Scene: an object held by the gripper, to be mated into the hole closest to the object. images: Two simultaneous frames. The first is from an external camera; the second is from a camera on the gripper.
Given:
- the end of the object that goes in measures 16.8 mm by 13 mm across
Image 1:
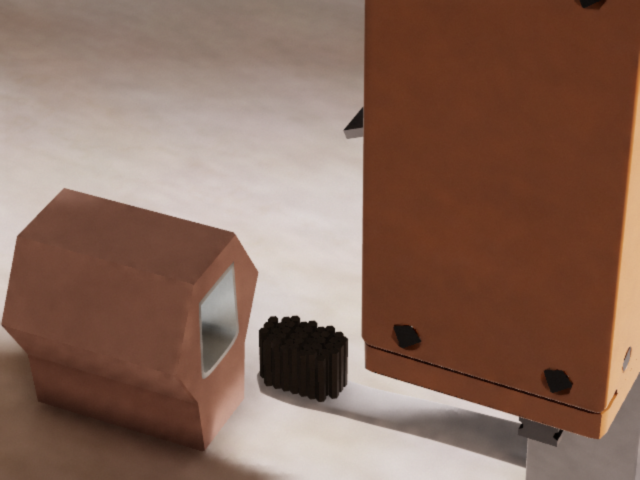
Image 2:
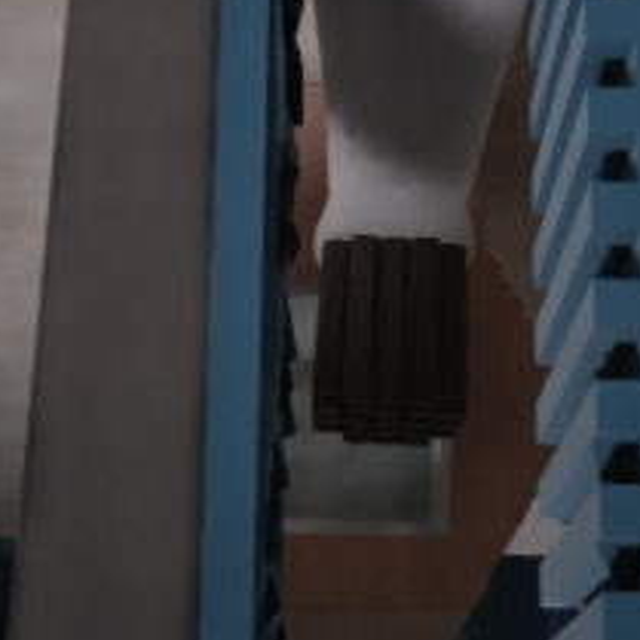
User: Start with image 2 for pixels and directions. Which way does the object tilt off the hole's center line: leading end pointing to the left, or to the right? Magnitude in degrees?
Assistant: 0°
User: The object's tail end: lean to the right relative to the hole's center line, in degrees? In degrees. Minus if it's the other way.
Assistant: 0
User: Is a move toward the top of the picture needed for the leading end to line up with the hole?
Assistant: No
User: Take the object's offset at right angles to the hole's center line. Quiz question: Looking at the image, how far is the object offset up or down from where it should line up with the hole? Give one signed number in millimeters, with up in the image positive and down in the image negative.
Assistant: +2.3 mm
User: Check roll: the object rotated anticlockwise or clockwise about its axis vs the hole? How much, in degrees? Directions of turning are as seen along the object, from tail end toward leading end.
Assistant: 1° clockwise
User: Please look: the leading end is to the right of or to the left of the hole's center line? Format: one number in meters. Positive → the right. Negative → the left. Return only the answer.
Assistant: +0.0030
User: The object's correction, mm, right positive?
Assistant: -3.0 mm
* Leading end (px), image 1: (260, 350)
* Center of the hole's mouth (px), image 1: (218, 321)
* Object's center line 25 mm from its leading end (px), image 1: (359, 379)
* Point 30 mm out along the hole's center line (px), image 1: (336, 354)
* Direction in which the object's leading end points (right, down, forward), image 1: [-0.90, -0.25, 0.35]
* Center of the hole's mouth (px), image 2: (352, 405)
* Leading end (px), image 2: (387, 353)
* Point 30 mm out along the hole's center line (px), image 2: (351, 334)
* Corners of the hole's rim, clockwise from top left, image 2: (263, 293), (445, 296), (445, 521), (256, 518)
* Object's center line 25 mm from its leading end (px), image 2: (395, 281)
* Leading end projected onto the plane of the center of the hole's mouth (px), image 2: (386, 380)
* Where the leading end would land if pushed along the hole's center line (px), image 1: (213, 337)
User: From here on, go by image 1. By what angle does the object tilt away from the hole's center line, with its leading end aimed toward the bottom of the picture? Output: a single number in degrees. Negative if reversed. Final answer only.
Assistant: -1
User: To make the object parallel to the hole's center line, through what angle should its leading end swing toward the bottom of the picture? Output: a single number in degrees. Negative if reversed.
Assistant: +1
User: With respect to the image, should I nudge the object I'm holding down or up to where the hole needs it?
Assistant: up
